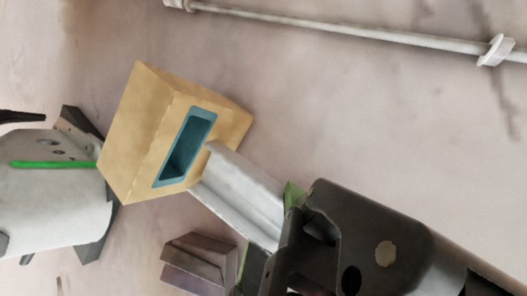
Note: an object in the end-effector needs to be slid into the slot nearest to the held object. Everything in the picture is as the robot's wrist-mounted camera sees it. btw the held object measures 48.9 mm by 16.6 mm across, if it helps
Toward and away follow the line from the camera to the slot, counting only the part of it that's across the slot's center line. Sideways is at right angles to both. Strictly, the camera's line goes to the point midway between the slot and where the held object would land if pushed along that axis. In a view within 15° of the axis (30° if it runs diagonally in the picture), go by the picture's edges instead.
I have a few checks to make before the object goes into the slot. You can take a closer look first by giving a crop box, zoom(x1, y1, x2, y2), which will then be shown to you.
zoom(170, 90, 370, 290)
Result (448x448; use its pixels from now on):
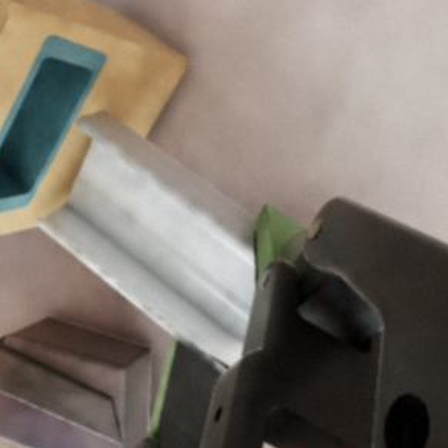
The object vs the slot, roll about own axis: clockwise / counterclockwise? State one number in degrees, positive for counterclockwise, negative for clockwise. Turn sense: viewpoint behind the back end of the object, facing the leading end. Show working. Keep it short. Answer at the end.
Across its leading end, its midline runs from x=50, y=214 to x=93, y=111
Matched to the slot, that would run from x=41, y=219 to x=102, y=109
So it's rolled about 12° counterclockwise
Answer: 12
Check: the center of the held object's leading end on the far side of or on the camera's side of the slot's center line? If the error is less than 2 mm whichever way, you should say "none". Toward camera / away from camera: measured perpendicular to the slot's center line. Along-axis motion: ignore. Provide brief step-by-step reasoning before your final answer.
Leading end at x=70, y=166, slot at x=35, y=134
Gap along the axis ≈ 5.2 mm
Pushed straight in, it lands at x=61, y=158
Its miss has a component of 35.0 px away from the camera
Scale that way ≈ 1.77 px/mm
Offset = 35.0 / 1.77 = 19.8 mm
Answer: far side
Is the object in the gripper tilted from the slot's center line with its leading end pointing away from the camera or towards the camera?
towards
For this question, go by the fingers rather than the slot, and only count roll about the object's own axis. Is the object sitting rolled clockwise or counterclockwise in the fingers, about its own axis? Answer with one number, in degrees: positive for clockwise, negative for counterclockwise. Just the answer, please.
-11
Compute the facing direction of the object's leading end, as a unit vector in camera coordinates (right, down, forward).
[-0.81, -0.56, 0.18]
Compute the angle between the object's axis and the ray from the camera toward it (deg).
68°
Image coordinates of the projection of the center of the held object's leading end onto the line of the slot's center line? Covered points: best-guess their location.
x=45, y=143
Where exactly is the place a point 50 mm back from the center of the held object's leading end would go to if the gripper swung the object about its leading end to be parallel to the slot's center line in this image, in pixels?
x=169, y=263
